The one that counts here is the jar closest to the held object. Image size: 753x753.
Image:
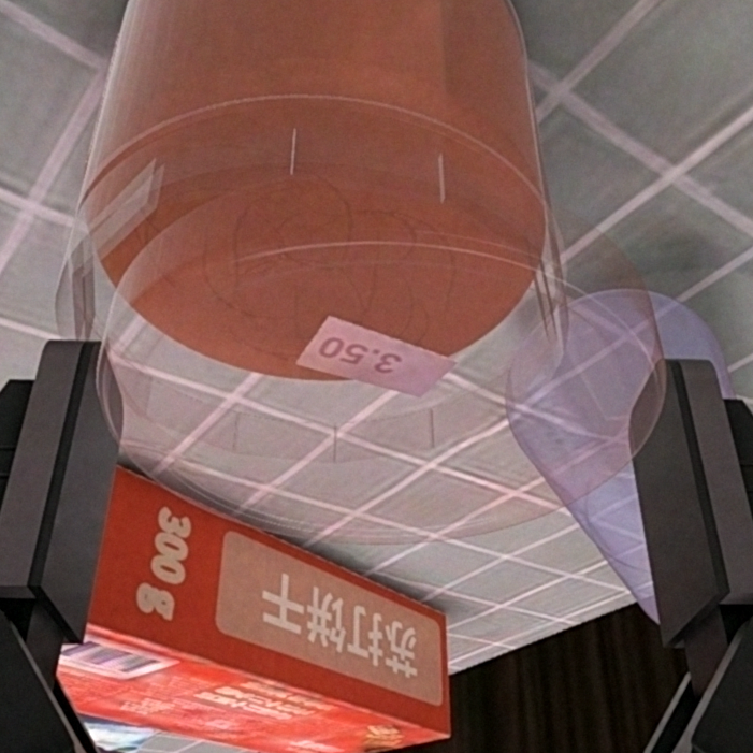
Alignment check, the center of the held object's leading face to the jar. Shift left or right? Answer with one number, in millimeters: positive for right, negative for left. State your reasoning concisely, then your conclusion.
Leading end at (384, 369), jar at (319, 349)
Gap along the axis ≈ 4.0 mm
Pushed straight on, it lands at (384, 349)
Its miss has a component of 65.1 px right
Scale that way ≈ 6.35 px/mm
Offset = 65.1 / 6.35 = 10.3 mm
Answer: -10.3

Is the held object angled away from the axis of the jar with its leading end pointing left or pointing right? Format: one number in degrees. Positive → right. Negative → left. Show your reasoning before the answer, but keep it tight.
Leading end at (384, 369)
10 mm back along its center line: (384, 424)
If it were straight, that would be at (385, 425)
The difference has a component of 0.6 px left
At about 6.71 px/mm, that's 0.6 / 6.71 = 0.1 mm
Its tail end leans asin(0.1 / 10) = 1° that way, so its leading end points right
Answer: 1

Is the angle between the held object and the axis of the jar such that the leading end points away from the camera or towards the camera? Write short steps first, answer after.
Leading end at (384, 369)
10 mm back along its center line: (384, 424)
If it were straight, that would be at (385, 425)
The difference has a component of 1.0 px towards the camera
At about 3.46 px/mm, that's 1.0 / 3.46 = 0.3 mm
Its tail end leans asin(0.3 / 10) = 2° that way, so its leading end points away from the camera
Answer: away
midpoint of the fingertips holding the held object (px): (384, 359)
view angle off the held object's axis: 54 degrees
